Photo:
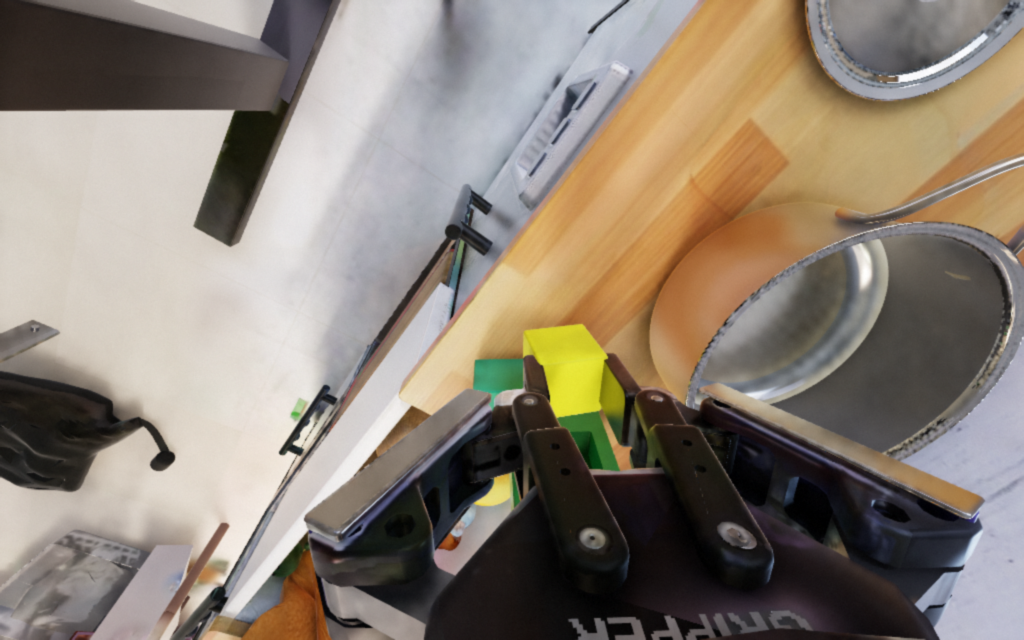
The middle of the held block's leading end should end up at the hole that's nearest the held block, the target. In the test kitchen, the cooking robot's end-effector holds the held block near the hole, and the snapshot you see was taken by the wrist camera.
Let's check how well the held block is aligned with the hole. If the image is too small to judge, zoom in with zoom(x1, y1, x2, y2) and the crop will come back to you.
zoom(440, 240, 710, 510)
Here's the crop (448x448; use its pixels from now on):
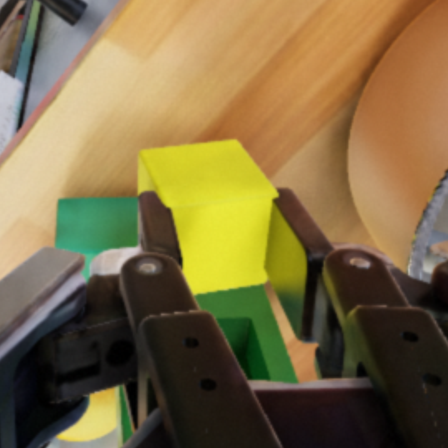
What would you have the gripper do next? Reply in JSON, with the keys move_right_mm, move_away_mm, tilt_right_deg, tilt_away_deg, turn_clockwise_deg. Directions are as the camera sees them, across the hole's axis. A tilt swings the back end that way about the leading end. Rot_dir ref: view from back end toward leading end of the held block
{"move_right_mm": 7.7, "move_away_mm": 6.4, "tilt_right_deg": 1, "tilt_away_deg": 0, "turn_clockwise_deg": 9}
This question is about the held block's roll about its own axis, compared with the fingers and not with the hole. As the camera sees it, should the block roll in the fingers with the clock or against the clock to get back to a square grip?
with the clock
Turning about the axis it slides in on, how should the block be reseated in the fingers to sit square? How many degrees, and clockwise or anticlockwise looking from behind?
11 degrees clockwise
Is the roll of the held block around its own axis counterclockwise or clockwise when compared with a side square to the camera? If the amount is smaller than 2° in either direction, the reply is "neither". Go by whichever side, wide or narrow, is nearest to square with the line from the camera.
Counterclockwise
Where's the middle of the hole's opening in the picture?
x=214, y=353
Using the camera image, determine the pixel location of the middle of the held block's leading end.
x=199, y=257
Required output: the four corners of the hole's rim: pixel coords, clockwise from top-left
x=162, y=319, x=251, y=317, x=274, y=391, x=173, y=394
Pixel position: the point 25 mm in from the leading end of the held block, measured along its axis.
x=204, y=183
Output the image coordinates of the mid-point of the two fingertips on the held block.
x=214, y=218
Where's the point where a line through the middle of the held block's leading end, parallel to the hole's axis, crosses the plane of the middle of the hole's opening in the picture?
x=188, y=364
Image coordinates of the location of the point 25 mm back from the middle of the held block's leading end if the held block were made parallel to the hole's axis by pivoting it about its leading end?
x=206, y=183
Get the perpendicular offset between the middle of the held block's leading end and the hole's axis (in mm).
10 mm
